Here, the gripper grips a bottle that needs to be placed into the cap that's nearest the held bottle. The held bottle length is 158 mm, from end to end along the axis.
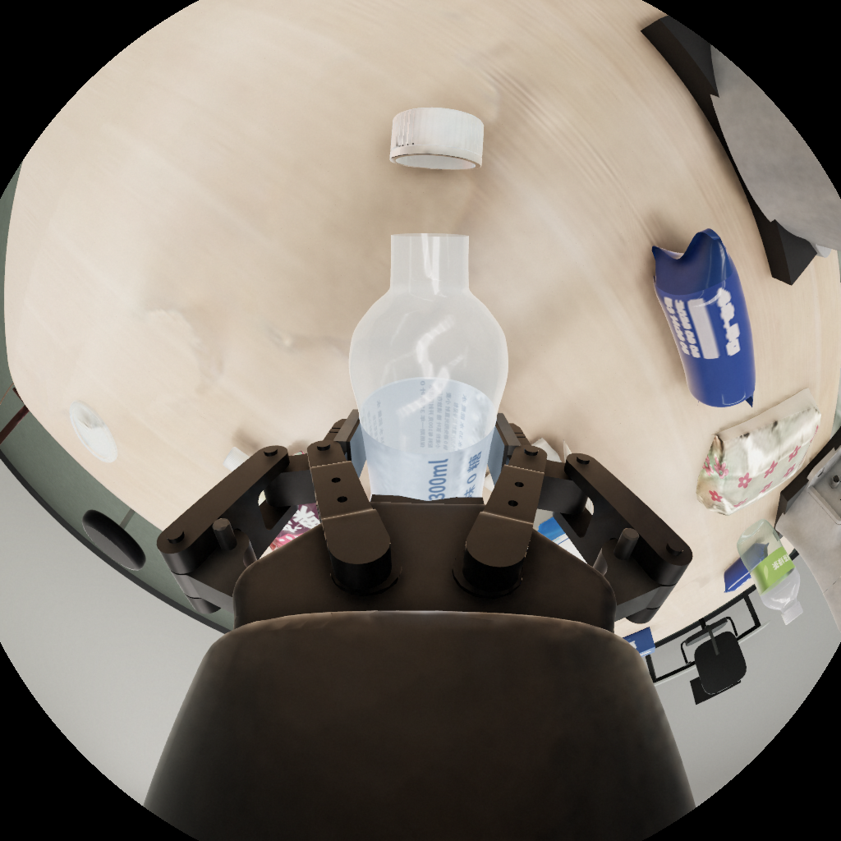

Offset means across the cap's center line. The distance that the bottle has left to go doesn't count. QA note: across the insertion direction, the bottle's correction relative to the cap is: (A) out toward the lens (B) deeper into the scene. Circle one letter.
B
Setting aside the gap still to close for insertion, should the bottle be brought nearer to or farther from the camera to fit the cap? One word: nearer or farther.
farther
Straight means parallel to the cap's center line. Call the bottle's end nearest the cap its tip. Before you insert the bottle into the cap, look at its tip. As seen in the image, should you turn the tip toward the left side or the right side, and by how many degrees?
The right side, 3 degrees
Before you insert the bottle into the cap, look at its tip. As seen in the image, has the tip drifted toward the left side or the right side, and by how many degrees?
The left side, 3 degrees
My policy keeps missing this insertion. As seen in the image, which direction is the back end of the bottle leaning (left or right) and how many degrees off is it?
Right, 3 degrees
